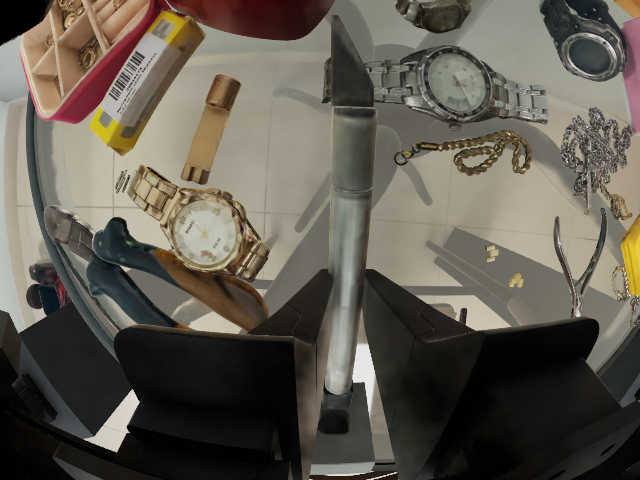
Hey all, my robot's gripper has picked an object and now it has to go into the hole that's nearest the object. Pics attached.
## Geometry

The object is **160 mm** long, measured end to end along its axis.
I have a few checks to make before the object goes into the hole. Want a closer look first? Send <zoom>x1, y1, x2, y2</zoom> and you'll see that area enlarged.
<zoom>270, 310, 390, 430</zoom>
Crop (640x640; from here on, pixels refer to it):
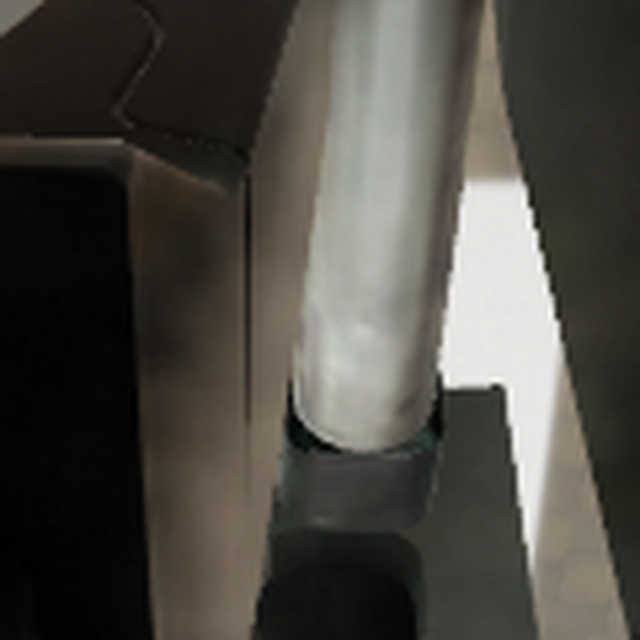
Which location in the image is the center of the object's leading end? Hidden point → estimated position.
(356, 478)
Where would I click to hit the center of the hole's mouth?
(340, 594)
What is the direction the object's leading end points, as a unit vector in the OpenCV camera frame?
[-0.01, 0.89, 0.46]
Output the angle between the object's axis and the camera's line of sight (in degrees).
33°
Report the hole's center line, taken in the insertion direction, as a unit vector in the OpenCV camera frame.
[-0.02, 0.87, 0.48]
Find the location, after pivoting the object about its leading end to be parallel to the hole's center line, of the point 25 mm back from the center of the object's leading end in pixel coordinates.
(374, 329)
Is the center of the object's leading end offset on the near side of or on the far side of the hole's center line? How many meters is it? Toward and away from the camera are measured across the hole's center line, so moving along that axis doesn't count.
far side, 0.002 m
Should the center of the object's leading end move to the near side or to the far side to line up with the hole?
near side
